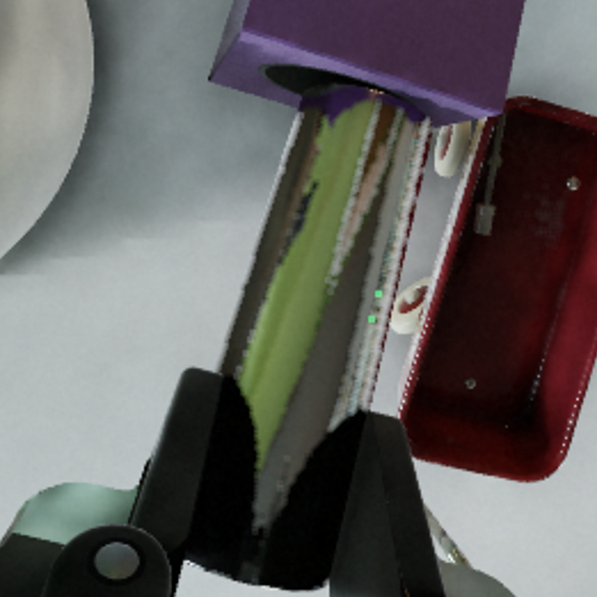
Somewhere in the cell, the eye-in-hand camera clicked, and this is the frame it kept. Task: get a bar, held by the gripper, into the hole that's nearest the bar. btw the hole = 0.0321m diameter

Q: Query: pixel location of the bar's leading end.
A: (367, 113)
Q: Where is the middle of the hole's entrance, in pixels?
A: (337, 91)
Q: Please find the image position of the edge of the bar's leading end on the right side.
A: (432, 131)
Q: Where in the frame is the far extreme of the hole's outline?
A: (335, 105)
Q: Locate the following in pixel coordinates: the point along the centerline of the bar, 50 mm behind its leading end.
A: (297, 370)
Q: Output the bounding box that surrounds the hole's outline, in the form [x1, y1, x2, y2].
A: [264, 65, 410, 114]
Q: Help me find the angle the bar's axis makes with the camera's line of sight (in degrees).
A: 70°
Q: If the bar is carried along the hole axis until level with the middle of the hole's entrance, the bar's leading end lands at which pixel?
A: (371, 97)
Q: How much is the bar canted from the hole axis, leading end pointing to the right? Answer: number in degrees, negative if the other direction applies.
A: 1
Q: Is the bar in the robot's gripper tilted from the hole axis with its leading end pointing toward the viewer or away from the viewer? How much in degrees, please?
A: Away, 10°
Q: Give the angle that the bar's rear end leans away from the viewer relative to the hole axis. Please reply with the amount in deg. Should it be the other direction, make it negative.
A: -10
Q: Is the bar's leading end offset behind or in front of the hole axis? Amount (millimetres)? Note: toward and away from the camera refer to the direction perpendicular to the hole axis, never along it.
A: Unclear from this view: probably between 8 mm in front and 3 mm behind. A closer look or another angle would help.
